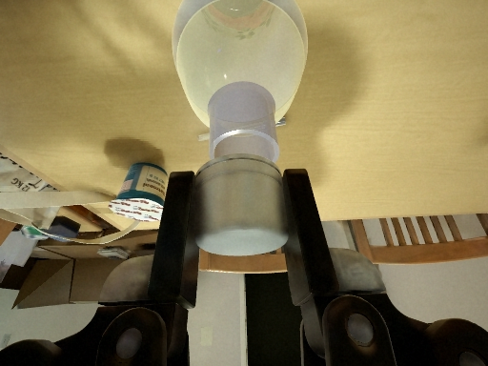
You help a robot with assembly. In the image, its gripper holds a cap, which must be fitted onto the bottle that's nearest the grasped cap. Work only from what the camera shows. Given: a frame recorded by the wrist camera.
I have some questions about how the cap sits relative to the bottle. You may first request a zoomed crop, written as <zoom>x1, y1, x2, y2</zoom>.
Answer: <zoom>160, 110, 330, 280</zoom>
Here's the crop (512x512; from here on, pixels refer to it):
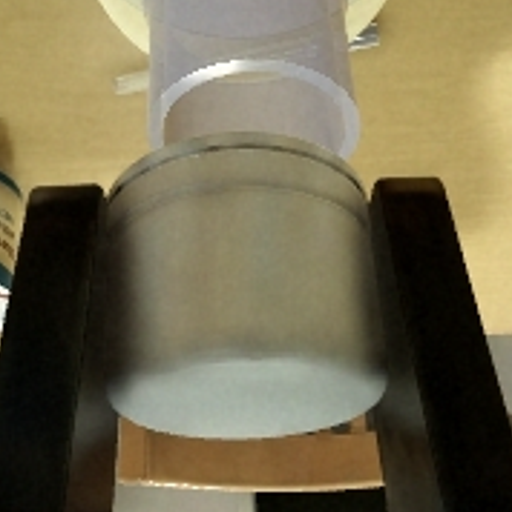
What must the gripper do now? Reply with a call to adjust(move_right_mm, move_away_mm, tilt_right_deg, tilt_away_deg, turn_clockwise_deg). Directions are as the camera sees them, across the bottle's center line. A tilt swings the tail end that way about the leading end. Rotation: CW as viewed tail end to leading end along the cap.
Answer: adjust(2.6, -7.3, -1, 0, 0)
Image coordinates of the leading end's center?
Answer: [235, 211]
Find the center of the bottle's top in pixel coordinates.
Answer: [255, 138]
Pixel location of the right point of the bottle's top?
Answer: [362, 135]
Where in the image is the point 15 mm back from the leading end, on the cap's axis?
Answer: [240, 325]
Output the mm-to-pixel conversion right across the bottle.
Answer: 8.5
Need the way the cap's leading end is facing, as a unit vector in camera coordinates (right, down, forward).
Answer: [-0.04, -0.84, 0.53]
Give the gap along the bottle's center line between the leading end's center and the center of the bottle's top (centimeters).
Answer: 0.5
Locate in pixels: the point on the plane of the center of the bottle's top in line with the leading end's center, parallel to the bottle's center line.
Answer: [235, 176]
